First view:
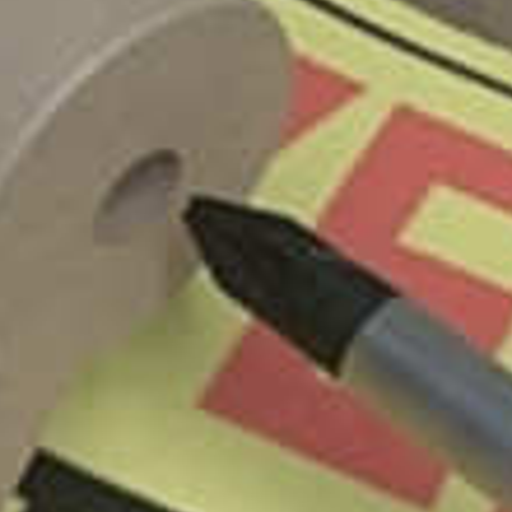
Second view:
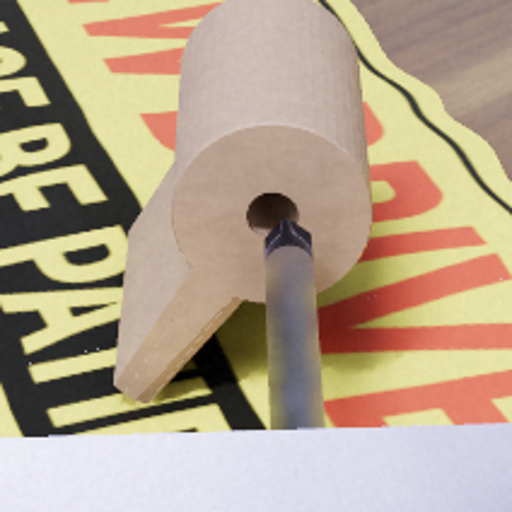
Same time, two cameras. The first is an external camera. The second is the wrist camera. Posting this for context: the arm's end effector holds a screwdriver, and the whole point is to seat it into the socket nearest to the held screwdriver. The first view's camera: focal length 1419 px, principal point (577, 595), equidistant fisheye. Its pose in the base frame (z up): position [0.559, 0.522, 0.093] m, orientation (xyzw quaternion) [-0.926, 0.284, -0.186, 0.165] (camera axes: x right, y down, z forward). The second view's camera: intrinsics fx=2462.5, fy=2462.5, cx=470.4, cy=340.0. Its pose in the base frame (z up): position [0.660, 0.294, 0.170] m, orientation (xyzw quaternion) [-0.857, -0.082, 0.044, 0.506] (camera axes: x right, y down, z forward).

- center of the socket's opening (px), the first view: (137, 199)
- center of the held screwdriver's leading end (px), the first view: (191, 205)
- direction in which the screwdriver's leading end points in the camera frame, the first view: [-0.79, -0.61, 0.13]
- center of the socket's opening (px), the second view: (272, 215)
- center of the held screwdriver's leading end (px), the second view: (287, 223)
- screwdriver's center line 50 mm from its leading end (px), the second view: (294, 400)
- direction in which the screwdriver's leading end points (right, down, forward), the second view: [-0.08, -0.43, 0.90]
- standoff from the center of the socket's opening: 2.5 mm
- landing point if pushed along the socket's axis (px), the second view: (286, 214)
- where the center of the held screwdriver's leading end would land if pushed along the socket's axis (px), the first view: (161, 181)
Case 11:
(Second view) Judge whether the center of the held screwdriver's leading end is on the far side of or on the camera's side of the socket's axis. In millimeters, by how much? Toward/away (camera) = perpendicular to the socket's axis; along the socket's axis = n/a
camera's side, 0.1 mm
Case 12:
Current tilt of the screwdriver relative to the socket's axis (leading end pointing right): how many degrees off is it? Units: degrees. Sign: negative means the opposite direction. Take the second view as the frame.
0
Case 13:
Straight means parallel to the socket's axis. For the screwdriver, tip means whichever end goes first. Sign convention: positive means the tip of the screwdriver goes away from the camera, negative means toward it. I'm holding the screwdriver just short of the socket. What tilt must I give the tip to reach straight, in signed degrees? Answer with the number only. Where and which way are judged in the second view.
-3
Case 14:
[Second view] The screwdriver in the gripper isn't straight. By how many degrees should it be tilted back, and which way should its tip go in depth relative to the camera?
3°, tip toward the camera
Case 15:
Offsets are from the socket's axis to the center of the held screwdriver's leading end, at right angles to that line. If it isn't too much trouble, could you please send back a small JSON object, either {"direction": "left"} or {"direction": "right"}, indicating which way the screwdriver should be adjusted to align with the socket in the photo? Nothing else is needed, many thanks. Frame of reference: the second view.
{"direction": "left"}
